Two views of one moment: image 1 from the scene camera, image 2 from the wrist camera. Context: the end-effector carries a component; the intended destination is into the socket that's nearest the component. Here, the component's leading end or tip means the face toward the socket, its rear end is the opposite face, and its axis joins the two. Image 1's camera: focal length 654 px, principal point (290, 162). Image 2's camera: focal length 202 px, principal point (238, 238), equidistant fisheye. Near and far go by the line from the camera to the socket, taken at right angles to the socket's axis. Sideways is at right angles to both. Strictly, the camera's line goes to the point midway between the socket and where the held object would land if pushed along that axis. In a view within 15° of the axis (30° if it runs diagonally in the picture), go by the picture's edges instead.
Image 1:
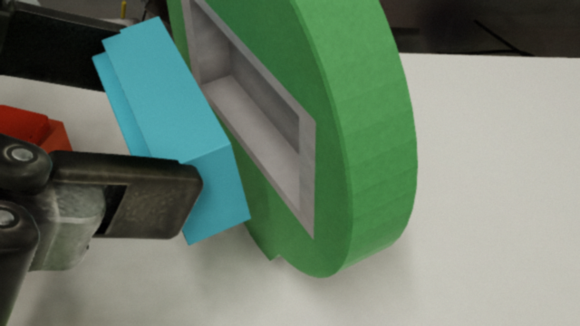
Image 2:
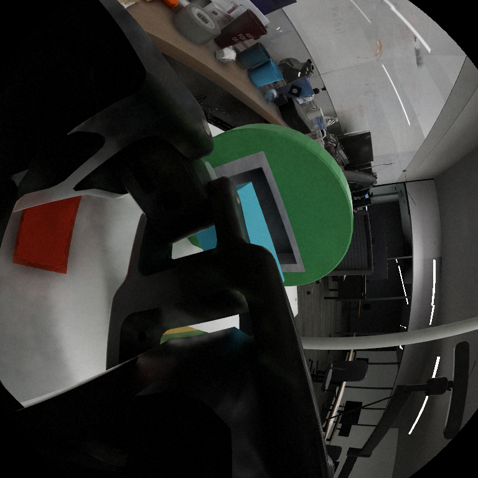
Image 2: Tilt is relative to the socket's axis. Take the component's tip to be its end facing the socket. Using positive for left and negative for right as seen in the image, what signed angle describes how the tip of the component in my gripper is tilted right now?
-9°
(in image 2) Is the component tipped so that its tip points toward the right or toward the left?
Its tip points toward the right.
